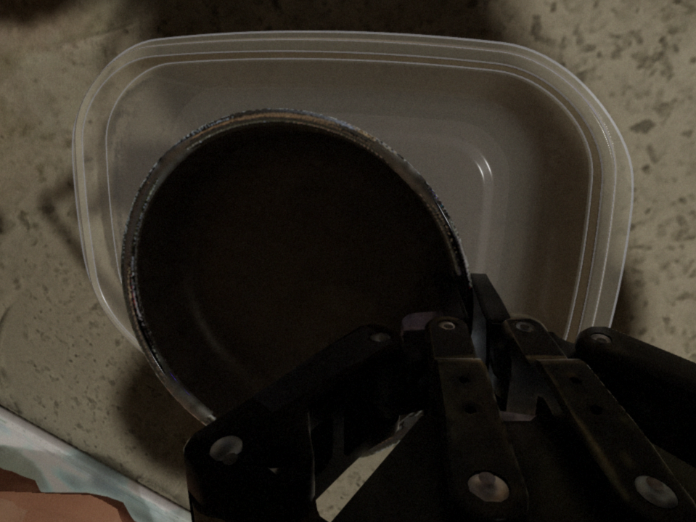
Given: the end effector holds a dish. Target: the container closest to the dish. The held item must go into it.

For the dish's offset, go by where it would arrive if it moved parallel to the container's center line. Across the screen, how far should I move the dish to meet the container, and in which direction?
3.3 mm to the left
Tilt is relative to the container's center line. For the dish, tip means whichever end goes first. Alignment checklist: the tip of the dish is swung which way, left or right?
left
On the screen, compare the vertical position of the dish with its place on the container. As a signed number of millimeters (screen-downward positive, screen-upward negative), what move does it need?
-15.9 mm
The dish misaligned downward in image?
Yes
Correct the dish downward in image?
No
